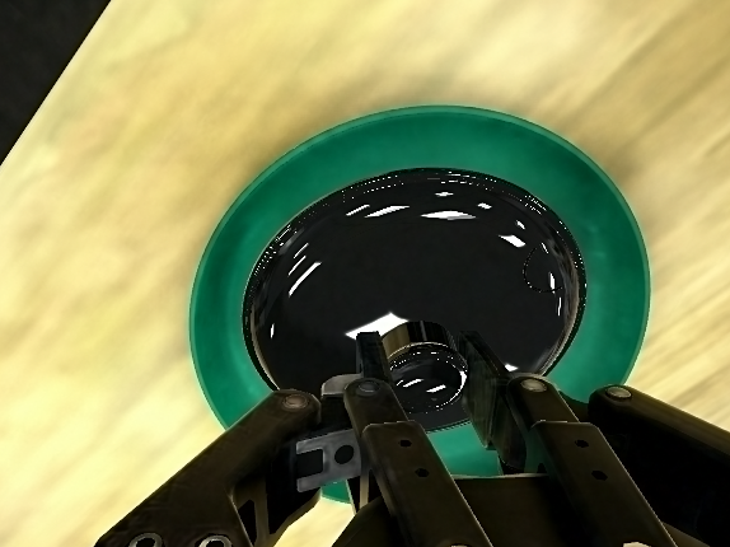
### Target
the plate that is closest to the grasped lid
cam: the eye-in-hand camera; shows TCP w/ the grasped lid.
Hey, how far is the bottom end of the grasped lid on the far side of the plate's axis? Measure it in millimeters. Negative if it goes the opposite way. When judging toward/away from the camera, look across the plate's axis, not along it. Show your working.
Leading end at (411, 327), plate at (419, 348)
Gap along the axis ≈ 15.9 mm
Pushed straight in, it lands at (405, 307)
Its miss has a component of 44.3 px nearer to the camera
Scale that way ≈ 2.16 px/mm
Offset = 44.3 / 2.16 = 20.5 mm
So: -20.5
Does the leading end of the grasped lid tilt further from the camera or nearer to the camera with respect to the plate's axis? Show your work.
If it were straight, the grasped lid would be seen about 31° from end-on
It's seen about 42° from end-on
Its rear end leans 42 - 31 = 11° further from the camera, so its leading end points nearer to the camera
So: Nearer
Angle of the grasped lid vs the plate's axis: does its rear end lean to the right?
No
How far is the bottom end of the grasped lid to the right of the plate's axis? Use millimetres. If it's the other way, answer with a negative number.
-0.3
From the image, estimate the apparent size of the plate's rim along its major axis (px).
455 px
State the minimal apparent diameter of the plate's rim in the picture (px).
386 px
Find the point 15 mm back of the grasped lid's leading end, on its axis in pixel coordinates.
(418, 356)
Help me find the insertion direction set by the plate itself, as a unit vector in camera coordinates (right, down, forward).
[-0.03, -0.45, 0.89]
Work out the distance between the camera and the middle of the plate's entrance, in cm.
20.9 cm
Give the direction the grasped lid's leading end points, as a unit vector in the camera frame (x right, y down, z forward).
[-0.03, -0.62, 0.78]
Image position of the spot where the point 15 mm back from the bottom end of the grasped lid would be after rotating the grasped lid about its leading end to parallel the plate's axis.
(419, 349)
